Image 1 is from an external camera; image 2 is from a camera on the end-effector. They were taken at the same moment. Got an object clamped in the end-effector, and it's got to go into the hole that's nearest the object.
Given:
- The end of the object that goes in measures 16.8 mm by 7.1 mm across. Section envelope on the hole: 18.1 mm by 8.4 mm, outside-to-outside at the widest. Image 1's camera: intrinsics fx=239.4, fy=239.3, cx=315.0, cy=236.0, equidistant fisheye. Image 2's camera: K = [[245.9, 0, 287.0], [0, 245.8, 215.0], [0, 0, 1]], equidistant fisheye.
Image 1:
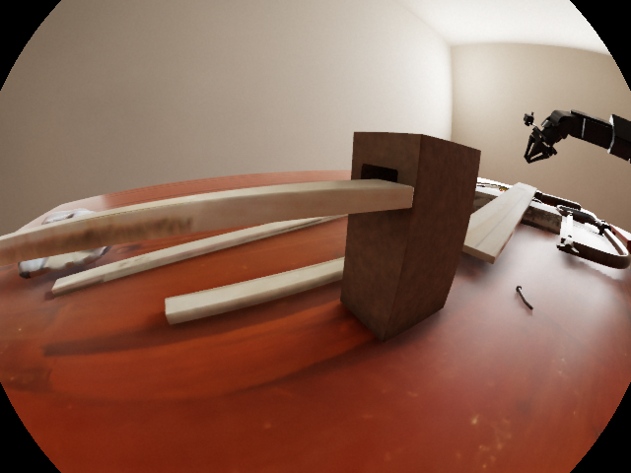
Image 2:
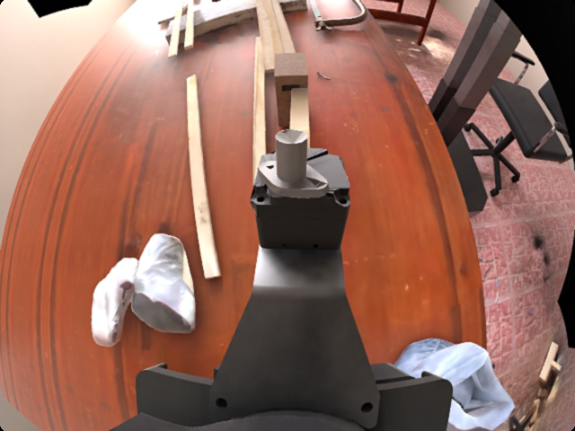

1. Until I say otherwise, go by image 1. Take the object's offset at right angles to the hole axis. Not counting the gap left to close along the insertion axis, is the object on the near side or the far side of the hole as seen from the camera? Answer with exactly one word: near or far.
near
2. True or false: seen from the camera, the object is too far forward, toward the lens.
True
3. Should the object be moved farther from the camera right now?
Yes
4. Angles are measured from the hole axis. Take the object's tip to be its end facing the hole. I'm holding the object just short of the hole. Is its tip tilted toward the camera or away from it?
Toward the camera.
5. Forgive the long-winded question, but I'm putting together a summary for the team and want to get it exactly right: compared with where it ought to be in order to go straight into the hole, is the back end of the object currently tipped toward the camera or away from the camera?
Away
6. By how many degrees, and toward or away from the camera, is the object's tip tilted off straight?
3 degrees, toward the camera.
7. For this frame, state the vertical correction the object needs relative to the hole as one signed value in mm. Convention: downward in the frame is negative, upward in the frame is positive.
+5 mm
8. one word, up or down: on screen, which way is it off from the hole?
down
